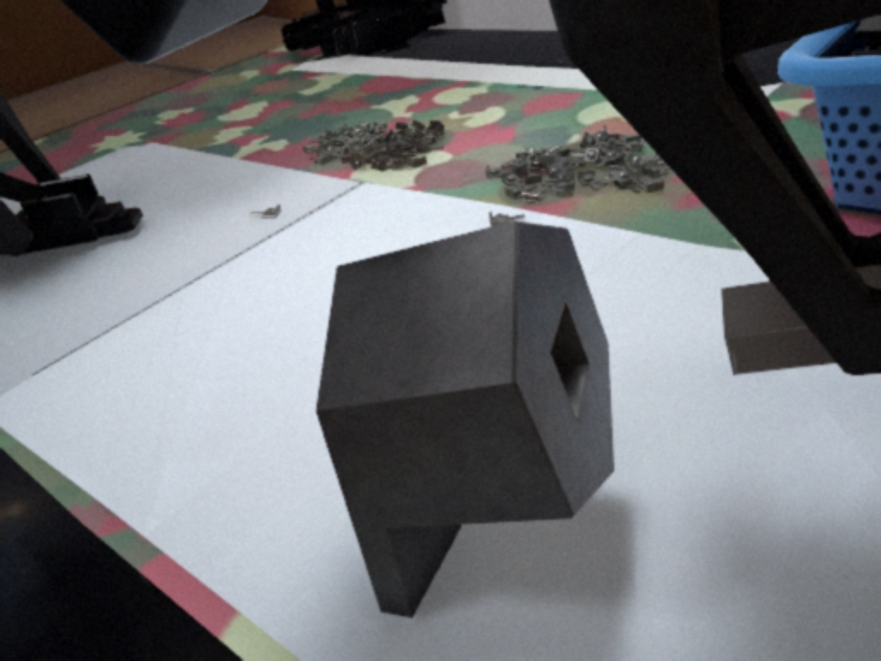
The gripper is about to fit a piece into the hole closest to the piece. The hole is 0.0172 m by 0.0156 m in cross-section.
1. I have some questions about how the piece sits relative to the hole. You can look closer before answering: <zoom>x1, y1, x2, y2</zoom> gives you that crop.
<zoom>430, 150, 870, 590</zoom>
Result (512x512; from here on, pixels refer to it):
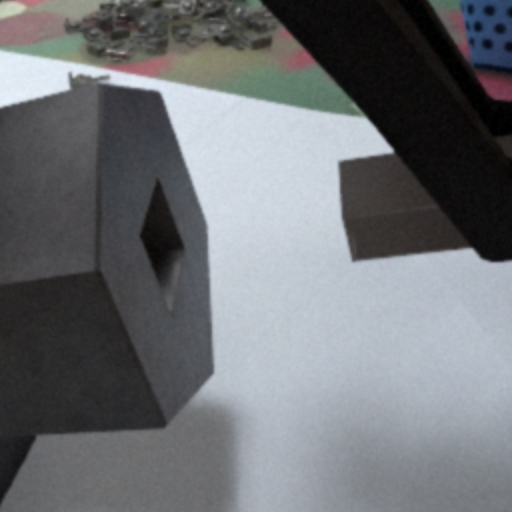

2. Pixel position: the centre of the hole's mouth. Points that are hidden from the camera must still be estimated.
[163, 242]

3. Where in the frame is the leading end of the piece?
[344, 211]

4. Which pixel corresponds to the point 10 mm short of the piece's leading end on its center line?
[415, 201]

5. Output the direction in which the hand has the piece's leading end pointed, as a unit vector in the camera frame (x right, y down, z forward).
[-0.89, 0.14, 0.44]

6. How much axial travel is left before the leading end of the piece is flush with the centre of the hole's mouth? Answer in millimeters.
28.1 mm

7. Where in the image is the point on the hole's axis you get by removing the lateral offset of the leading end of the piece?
[342, 215]

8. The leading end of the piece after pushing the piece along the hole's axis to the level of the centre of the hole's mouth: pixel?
[171, 238]

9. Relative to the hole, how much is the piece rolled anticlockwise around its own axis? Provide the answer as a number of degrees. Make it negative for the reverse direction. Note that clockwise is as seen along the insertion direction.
12

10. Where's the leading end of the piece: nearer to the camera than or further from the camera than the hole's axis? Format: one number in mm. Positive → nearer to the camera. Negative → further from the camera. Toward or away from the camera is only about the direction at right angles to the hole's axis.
-4.5

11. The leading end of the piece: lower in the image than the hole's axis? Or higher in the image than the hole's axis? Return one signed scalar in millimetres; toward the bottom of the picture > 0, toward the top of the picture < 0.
-0.6

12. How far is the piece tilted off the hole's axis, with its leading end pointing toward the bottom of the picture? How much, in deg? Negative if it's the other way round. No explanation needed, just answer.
-1
